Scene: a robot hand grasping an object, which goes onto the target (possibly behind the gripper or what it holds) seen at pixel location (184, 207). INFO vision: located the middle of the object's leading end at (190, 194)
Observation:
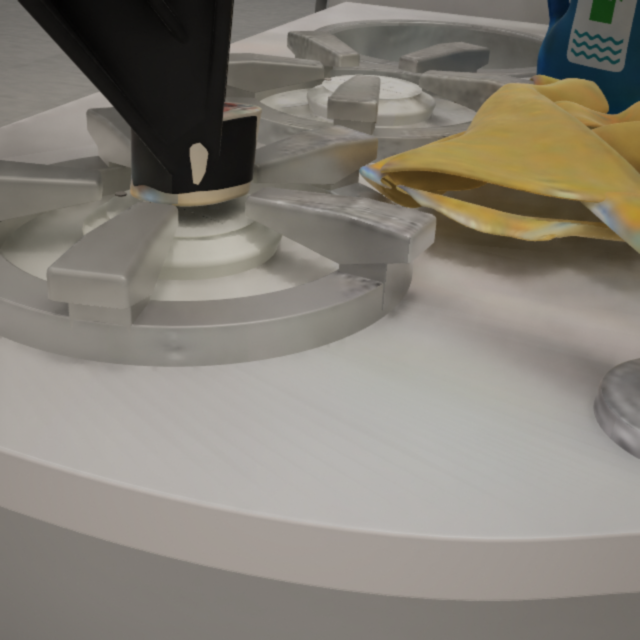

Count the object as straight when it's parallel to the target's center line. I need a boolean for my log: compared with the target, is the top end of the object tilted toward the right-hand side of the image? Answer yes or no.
no

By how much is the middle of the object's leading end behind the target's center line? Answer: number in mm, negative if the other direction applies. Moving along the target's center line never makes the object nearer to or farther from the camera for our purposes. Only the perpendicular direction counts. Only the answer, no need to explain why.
-1.1

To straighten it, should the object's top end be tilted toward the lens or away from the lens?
Toward the lens, 7 degrees.

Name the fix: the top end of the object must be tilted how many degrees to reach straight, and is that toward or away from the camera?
7 degrees toward the camera

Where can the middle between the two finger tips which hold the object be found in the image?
(204, 162)

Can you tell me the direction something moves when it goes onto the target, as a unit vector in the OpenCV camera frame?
[-0.05, 0.89, 0.45]

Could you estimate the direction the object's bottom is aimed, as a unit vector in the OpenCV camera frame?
[0.01, 0.94, 0.34]

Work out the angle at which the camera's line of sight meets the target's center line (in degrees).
70

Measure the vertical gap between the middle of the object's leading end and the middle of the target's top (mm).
4.0

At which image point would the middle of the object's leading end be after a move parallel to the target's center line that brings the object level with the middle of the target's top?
(190, 208)

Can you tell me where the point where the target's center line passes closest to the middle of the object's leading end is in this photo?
(184, 193)

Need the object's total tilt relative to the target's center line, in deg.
8
